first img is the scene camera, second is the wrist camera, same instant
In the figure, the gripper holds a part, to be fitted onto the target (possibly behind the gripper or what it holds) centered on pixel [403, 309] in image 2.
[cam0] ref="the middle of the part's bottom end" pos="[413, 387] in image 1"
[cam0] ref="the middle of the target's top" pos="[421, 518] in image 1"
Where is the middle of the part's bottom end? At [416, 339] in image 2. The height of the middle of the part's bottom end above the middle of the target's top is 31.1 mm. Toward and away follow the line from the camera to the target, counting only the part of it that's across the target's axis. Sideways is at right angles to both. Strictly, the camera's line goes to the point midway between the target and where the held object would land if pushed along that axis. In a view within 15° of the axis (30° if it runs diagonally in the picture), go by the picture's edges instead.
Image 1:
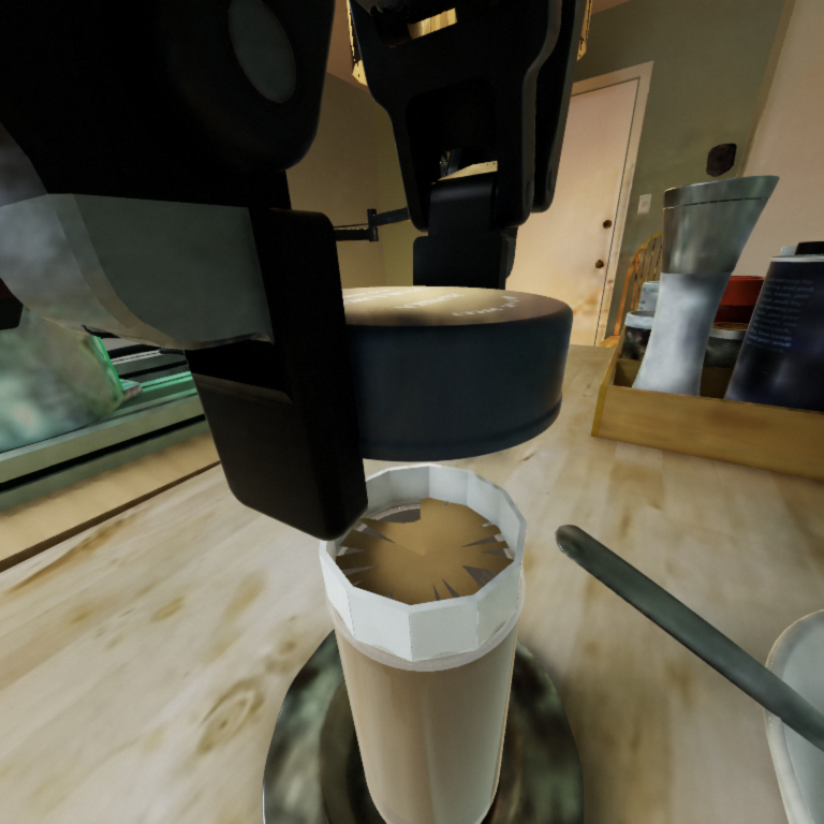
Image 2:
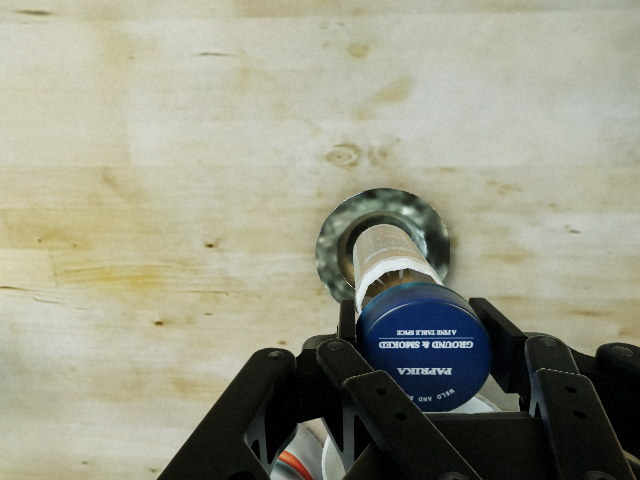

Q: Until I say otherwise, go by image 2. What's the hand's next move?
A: Tilt the part's tail end 2° nearer to the camera, pivoting on its leading end. Then guide it straight on.
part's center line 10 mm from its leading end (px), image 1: [413, 335]
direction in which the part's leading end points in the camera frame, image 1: [0.00, 0.91, 0.42]
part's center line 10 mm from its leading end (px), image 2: [421, 352]
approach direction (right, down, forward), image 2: [0.06, -0.23, 0.97]
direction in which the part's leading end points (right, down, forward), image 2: [0.05, -0.27, 0.96]
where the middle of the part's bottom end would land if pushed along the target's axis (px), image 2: [403, 308]
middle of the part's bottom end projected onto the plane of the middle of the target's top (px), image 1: [419, 517]
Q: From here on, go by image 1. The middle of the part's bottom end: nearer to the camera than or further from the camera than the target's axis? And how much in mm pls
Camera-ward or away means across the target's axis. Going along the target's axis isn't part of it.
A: 0.3 mm further
